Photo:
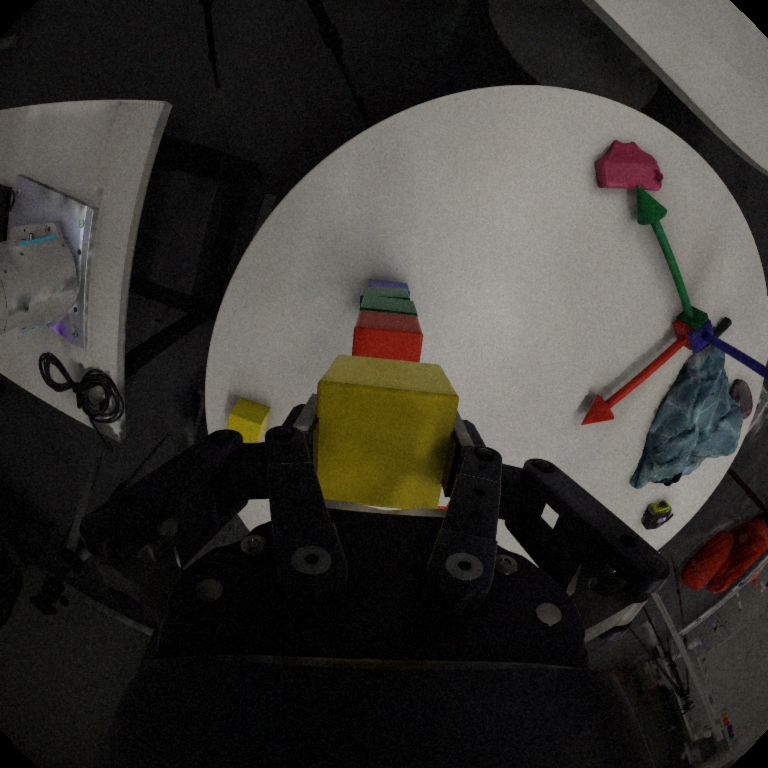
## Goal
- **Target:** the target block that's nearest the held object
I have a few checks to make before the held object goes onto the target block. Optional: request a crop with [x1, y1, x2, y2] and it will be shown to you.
[200, 230, 500, 530]
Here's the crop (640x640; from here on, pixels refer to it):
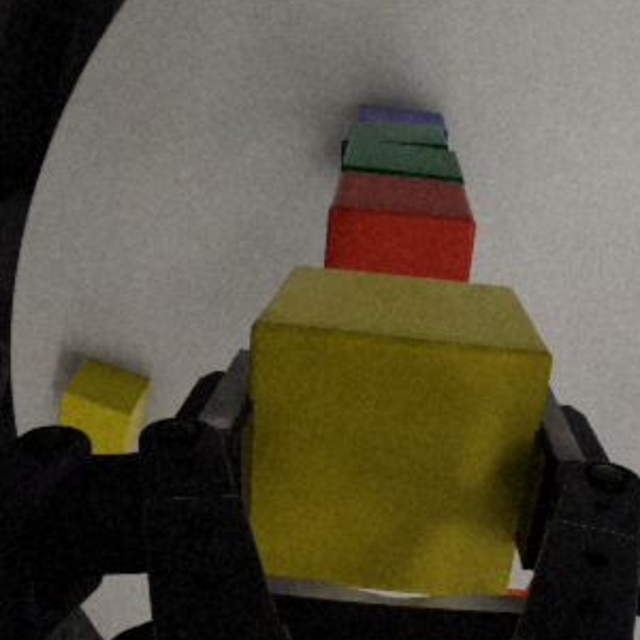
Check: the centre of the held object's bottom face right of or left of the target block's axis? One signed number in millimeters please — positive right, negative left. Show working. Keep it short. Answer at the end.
Leading end at x=391, y=379, target block at x=395, y=281
Gap along the axis ≈ 89.1 mm
Pushed straight on, it lands at x=394, y=244
Its miss has a component of 1.5 px left
Scale that way ≈ 2.95 px/mm
Offset = 1.5 / 2.95 = 0.5 mm
Answer: -0.5
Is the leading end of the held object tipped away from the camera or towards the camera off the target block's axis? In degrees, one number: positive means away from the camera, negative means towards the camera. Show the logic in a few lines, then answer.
If it were straight, the held object would be seen about 31° from end-on
It's seen about 20° from end-on
Its tail end leans 31 - 20 = 11° towards the camera, so its leading end points away from the camera
Answer: 11
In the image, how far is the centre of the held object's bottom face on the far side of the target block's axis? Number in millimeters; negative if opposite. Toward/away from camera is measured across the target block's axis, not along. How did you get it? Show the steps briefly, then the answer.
Leading end at x=391, y=379, target block at x=395, y=281
Gap along the axis ≈ 89.1 mm
Pushed straight on, it lands at x=394, y=244
Its miss has a component of 37.1 px towards the camera
Scale that way ≈ 2.73 px/mm
Offset = 37.1 / 2.73 = 13.6 mm
Answer: -13.6
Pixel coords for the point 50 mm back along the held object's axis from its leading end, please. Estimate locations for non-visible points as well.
x=391, y=481
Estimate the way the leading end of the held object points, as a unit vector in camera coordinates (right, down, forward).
[0.00, -0.28, 0.96]
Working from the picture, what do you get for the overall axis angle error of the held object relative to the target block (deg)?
10°
